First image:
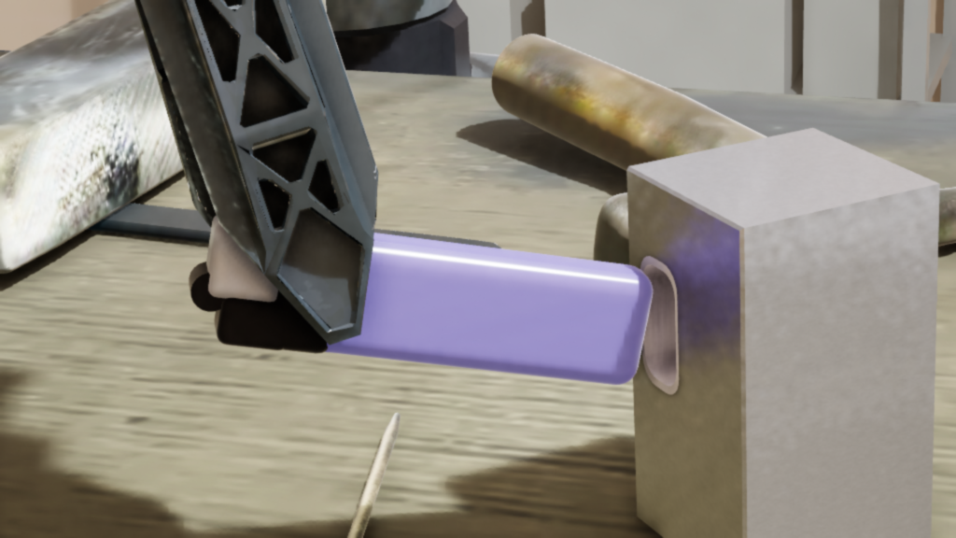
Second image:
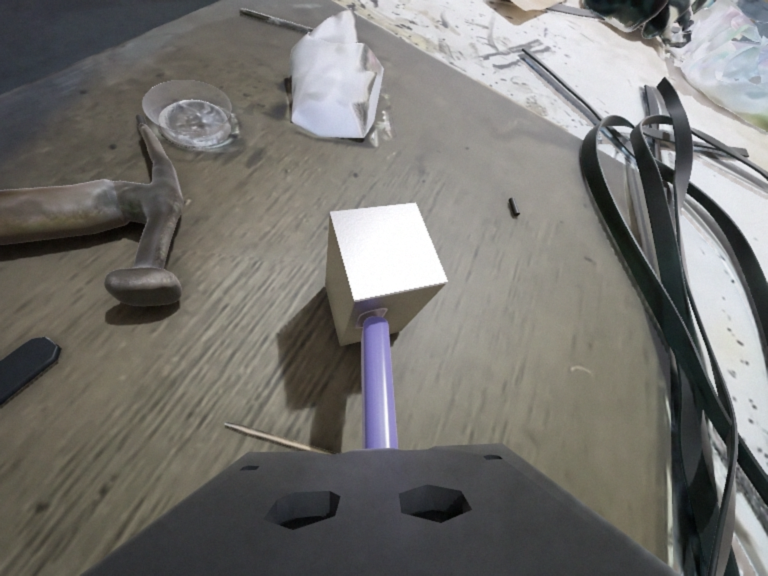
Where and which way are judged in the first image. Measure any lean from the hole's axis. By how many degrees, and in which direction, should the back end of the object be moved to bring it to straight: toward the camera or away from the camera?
8.8°, toward the camera
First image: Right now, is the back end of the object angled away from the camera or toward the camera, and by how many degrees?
Away from the camera, 8.8 degrees
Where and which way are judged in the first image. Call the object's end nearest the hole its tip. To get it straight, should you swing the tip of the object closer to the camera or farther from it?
farther
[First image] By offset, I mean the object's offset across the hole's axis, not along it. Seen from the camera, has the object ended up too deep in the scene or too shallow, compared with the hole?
Too shallow
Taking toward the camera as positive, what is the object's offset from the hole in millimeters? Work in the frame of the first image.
0.8 mm
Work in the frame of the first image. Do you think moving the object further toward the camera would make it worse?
Yes
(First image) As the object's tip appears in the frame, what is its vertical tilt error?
Tip tilted down
